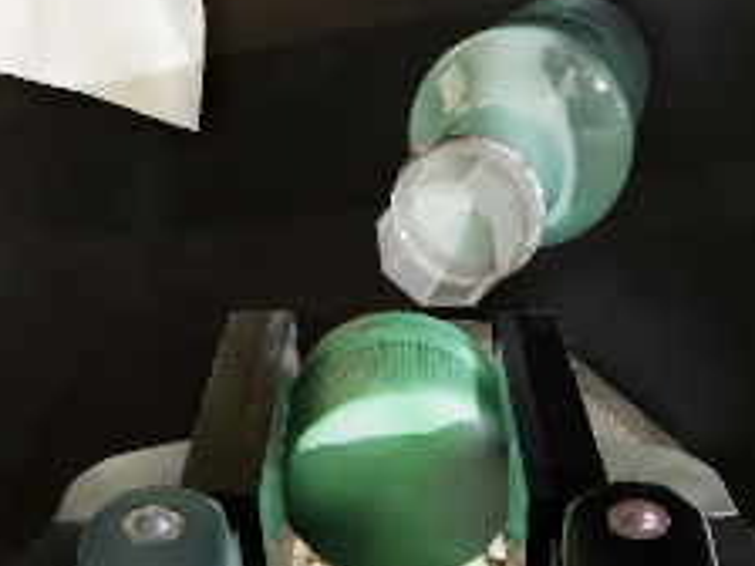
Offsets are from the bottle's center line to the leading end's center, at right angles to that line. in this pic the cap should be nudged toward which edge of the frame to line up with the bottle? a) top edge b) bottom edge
a
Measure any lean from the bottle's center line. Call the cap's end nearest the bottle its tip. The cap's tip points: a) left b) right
a
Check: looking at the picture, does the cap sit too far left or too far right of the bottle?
Too far right
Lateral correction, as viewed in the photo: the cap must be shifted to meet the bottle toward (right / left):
Left
